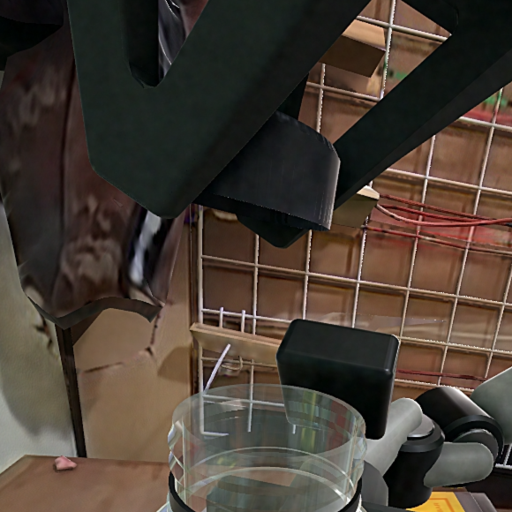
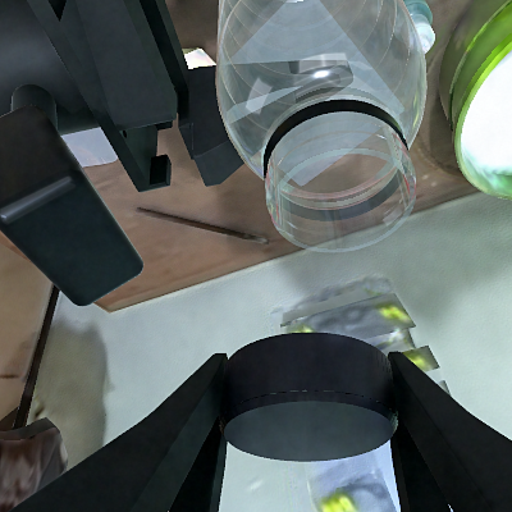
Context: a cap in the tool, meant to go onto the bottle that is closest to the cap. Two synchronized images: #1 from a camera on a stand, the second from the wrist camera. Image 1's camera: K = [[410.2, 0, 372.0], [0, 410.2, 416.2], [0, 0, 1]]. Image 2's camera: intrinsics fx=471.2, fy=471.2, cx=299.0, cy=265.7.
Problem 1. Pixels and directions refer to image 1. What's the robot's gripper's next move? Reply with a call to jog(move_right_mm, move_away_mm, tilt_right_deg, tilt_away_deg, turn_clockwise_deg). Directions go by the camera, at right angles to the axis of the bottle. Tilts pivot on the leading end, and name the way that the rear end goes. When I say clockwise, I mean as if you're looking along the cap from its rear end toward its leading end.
jog(9.4, -19.1, -4, -2, 0)
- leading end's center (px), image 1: x=233, y=207
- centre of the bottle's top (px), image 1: x=274, y=414
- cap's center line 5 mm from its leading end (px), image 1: x=236, y=179
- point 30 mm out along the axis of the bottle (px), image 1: x=285, y=253
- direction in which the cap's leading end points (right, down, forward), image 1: [-0.20, 0.92, 0.32]
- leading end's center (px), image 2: x=307, y=375
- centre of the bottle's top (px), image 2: x=343, y=207
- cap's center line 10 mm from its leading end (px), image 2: x=308, y=417
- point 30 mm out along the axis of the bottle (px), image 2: x=362, y=308
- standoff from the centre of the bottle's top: 36 mm
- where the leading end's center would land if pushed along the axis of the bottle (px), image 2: x=295, y=254
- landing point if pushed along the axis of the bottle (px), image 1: x=230, y=380
